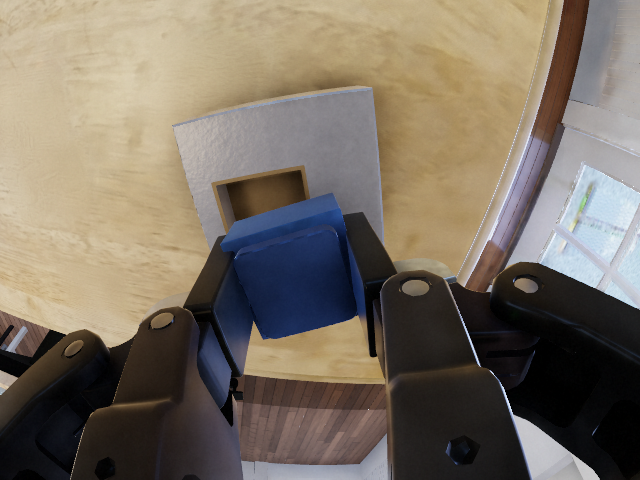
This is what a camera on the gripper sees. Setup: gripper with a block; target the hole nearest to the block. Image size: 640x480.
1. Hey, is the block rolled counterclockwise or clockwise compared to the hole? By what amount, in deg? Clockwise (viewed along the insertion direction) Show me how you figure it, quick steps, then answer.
Across its leading end, its midline runs from [251, 266] to [346, 239]
Matched to the hole, that would run from [249, 261] to [347, 245]
So it's rolled about 7° counterclockwise
Answer: Counterclockwise, 7°
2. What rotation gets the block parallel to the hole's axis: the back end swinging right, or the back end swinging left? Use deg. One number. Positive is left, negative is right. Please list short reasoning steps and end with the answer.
Leading end at [297, 253]
20 mm back along its center line: [297, 282]
If it were straight, that would be at [299, 292]
The difference has a component of 2.7 px left
At about 3.8 px/mm, that's 2.7 / 3.8 = 0.7 mm
Its back end leans asin(0.7 / 20) = 2° that way, so its leading end points right
Answer: -2
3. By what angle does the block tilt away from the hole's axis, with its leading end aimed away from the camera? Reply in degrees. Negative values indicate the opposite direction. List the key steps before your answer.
If it were straight, the block would be seen about 32° from end-on
It's seen about 23° from end-on
Its back end leans 32 - 23 = 9° toward the camera, so its leading end points away from the camera
Answer: +9
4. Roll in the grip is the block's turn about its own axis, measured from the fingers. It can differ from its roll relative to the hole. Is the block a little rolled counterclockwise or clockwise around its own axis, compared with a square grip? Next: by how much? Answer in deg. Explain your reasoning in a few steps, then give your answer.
Across its leading end, its midline runs from [251, 266] to [346, 239]
Square in the fingers, that would run from [249, 261] to [347, 244]
So it's rolled about 7° counterclockwise
Answer: Counterclockwise, 7°
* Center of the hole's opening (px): [266, 216]
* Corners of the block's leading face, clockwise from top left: [234, 221], [332, 191], [357, 281], [268, 306]
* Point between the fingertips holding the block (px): [296, 254]
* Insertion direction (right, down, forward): [-0.08, -0.49, 0.87]
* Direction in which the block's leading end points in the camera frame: [-0.06, -0.35, 0.94]
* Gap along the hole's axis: 28.4 mm
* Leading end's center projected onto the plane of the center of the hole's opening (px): [296, 215]
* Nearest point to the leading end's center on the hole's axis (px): [259, 254]
